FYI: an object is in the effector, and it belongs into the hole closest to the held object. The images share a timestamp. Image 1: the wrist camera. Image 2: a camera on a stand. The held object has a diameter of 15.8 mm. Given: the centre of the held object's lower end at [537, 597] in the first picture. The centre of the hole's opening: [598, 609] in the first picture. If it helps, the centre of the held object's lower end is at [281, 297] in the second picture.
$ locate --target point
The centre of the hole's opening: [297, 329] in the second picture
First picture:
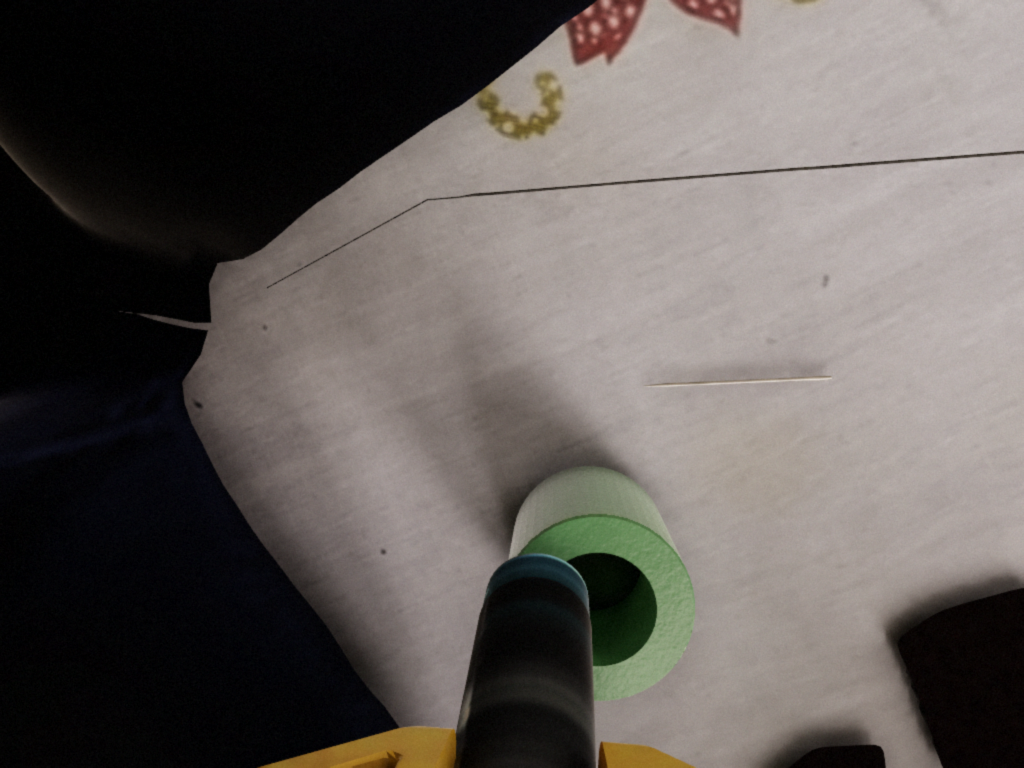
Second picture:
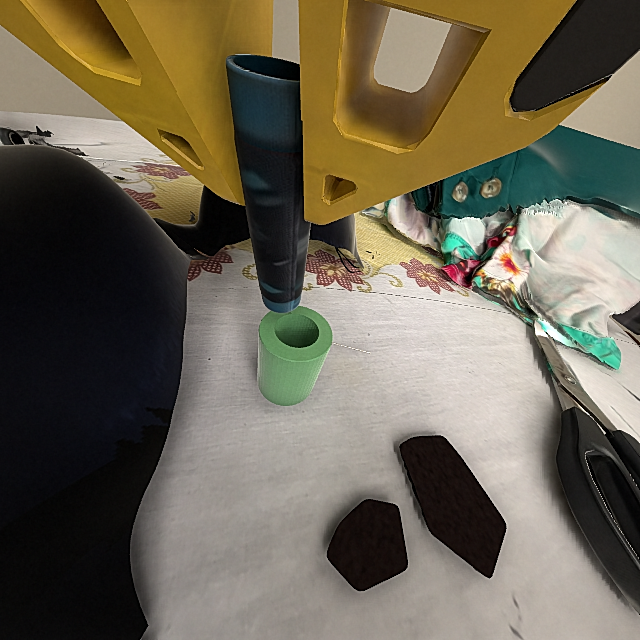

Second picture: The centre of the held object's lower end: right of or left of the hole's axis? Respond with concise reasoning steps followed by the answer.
Leading end at [281, 297], hole at [297, 329]
Gap along the axis ≈ 9.5 mm
Pushed straight in, it lands at [279, 314]
Its miss has a component of 19.8 px left
Scale that way ≈ 2.44 px/mm
Offset = 19.8 / 2.44 = 8.1 mm
Final answer: Left

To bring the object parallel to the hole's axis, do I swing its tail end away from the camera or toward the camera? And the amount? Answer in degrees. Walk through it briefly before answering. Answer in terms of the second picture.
If it were straight, the object would be seen about 50° from end-on
It's seen about 37° from end-on
Its tail end leans 50 - 37 = 13° toward the camera, so its leading end points away from the camera
Final answer: Away, 13°

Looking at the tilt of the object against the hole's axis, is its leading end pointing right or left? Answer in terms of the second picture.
Right

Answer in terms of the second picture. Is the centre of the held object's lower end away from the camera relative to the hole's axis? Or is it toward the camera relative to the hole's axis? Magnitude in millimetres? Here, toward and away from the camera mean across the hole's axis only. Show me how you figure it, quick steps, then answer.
The second picture: leading end at [281, 297], hole at [297, 329]
The first picture: leading end at [537, 597], hole at [598, 609]
Let g be the gap along the axis, d the offset away from the second picture's camera, and s the offset to the right in the second picture
s ≈ -8.1 mm
In the second picture it looks 11.0 mm out along the axis: 0.67 g + 0.74 d + 0.05 s = 11.0
In the first picture it looks -2.7 mm out along the axis: 0.35 g - 0.94 d - 0.05 s = -2.7
Solving: g = 9.5 mm, d = 6.8 mm
Final answer: Away, 6.8 mm
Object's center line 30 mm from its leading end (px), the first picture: [524, 749]
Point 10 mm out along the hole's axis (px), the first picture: [601, 634]
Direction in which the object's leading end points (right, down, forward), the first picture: [0.07, -0.34, 0.94]
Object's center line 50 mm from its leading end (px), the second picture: [278, 132]
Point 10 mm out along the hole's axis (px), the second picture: [301, 311]
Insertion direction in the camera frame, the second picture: [-0.22, 0.69, 0.69]
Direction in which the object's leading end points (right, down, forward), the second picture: [-0.14, 0.52, 0.84]
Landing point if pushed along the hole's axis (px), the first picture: [538, 576]

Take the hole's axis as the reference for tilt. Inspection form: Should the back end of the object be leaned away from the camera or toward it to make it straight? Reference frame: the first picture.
The back end should be leaned 14° toward the camera.

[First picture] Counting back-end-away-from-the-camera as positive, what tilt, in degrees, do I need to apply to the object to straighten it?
-14 degrees

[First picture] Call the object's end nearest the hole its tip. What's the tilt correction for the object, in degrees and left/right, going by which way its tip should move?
2° left

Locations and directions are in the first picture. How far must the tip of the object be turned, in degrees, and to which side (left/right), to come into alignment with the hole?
2 degrees, left
